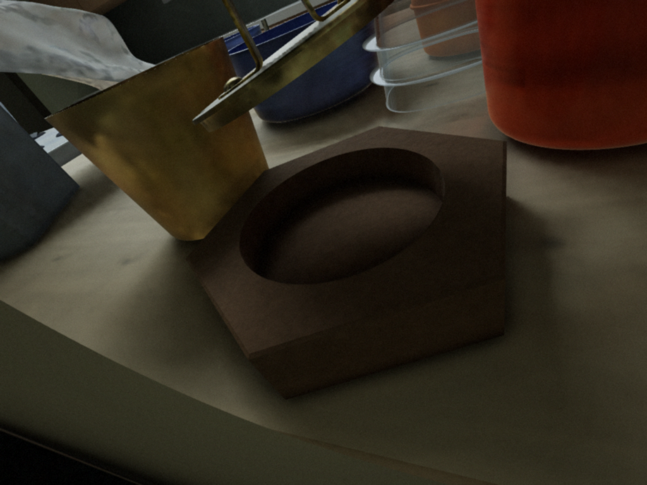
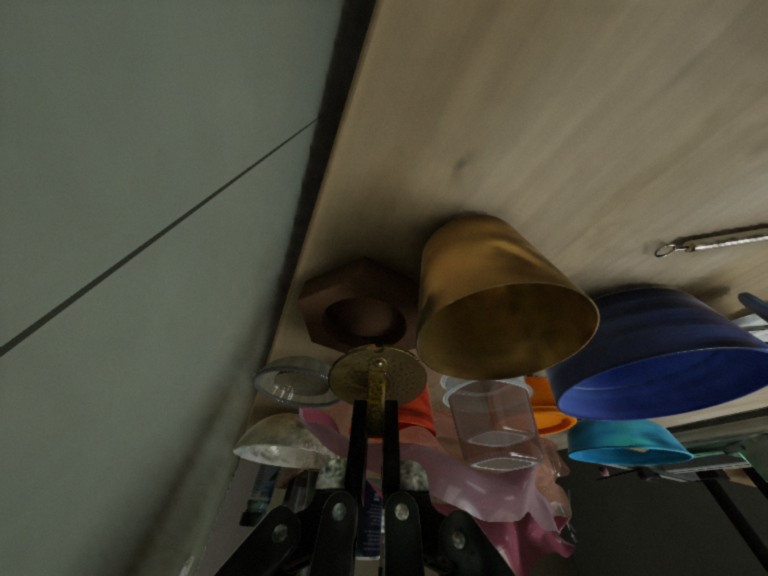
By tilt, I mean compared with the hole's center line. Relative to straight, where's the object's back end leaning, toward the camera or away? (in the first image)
It's leaning away from the camera.
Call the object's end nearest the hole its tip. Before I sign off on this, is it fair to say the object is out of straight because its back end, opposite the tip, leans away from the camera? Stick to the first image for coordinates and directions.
Yes
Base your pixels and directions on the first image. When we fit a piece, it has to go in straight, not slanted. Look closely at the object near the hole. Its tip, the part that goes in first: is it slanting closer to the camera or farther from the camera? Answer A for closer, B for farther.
A
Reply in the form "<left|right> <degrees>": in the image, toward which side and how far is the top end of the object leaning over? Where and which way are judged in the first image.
left 12
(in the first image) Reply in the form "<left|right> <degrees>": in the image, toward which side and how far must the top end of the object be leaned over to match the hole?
right 12
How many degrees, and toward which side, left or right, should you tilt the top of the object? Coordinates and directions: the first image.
12 degrees, right
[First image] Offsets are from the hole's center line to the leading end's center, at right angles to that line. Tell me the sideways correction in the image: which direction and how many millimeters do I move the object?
Left, 3.7 mm
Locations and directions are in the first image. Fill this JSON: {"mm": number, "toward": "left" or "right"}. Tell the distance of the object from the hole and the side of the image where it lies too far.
{"mm": 3.7, "toward": "right"}
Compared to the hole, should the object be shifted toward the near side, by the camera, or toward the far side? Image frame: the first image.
Toward the near side, 11.7 mm.
